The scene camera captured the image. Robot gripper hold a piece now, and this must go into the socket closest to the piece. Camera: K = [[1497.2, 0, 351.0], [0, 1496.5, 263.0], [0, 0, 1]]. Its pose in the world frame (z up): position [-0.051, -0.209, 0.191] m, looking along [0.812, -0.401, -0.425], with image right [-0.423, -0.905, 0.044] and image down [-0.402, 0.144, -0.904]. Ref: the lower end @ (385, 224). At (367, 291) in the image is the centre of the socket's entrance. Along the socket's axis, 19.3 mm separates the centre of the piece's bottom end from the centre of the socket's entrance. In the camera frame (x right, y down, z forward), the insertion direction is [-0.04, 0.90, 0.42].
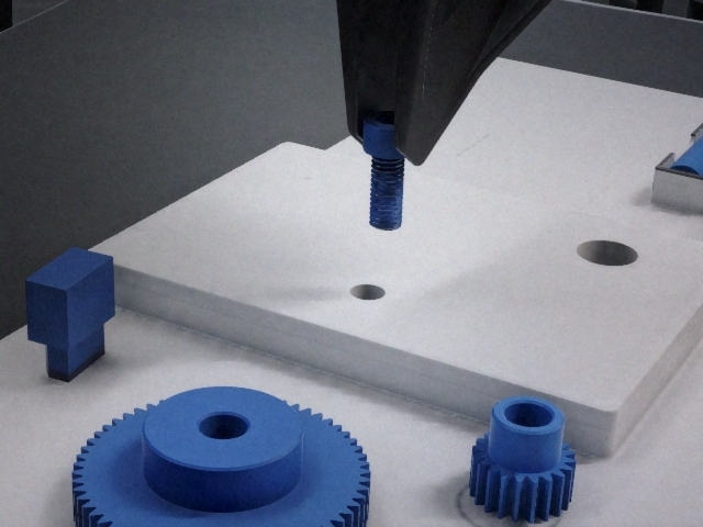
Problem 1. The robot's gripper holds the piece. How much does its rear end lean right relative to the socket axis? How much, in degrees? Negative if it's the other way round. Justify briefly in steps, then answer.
Lower end at (385, 224)
20 mm back along its center line: (389, 150)
If it were straight, that would be at (389, 150)
The difference has a component of 0.3 px left
At about 4.07 px/mm, that's 0.3 / 4.07 = 0.1 mm
Its rear end leans asin(0.1 / 20) = 0° that way
=> 0

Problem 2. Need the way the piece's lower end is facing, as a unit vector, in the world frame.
[0.02, -0.01, -1.00]

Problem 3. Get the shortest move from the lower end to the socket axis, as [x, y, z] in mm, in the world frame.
[1.9, 3.0, 0.0]

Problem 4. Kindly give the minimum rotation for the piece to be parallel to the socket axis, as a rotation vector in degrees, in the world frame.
[1, 1, 0]

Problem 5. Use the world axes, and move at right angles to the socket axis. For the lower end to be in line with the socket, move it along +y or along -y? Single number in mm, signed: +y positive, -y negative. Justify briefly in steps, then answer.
Move right ≈ -3.5 mm, along [-0.46, -0.89, 0.00]
Move farther from the camera ≈ 0.3 mm, along [0.89, -0.46, 0.00]
y: -3.5 × -0.89 + 0.3 × -0.46 = 3.0 mm
=> 3.0

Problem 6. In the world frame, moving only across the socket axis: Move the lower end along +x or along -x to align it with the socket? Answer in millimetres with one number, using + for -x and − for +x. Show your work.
Move right ≈ -3.5 mm, along [-0.46, -0.89, 0.00]
Move farther from the camera ≈ 0.3 mm, along [0.89, -0.46, 0.00]
x: -3.5 × -0.46 + 0.3 × 0.89 = 1.9 mm
=> -1.9

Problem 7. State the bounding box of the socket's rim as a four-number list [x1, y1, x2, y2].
[350, 284, 385, 299]

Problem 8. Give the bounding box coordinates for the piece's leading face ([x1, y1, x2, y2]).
[369, 217, 401, 231]

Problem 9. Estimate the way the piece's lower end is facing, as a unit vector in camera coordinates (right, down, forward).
[-0.04, 0.90, 0.44]

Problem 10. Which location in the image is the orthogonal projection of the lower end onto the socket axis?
(371, 223)

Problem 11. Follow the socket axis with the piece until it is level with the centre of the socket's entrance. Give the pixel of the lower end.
(381, 293)

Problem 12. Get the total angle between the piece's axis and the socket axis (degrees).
1°
